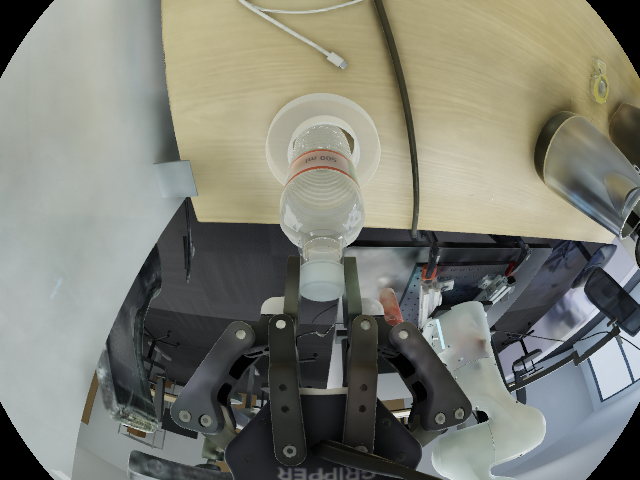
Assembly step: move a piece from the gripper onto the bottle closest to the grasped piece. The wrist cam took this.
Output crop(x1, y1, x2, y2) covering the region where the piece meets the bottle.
crop(270, 210, 370, 310)
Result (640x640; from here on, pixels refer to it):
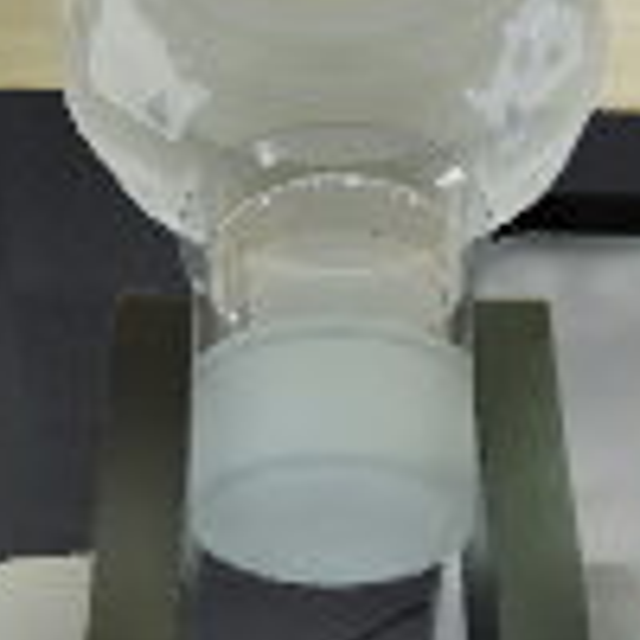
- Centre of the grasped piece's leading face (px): (334, 406)
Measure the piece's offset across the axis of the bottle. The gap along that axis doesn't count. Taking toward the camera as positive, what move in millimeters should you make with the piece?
3.5 mm
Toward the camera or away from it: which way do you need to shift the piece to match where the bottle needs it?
Toward
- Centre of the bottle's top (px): (336, 331)
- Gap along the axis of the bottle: 6.1 mm
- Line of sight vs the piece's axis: 57°
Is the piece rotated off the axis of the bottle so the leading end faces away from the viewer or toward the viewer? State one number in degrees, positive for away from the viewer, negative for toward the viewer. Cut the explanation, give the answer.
-7
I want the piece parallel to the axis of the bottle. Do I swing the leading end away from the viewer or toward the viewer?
Away
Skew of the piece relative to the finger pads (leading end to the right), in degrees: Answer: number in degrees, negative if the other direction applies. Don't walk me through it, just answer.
0
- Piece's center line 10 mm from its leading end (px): (334, 502)
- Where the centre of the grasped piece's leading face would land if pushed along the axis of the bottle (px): (333, 356)
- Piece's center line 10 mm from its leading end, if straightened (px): (334, 494)
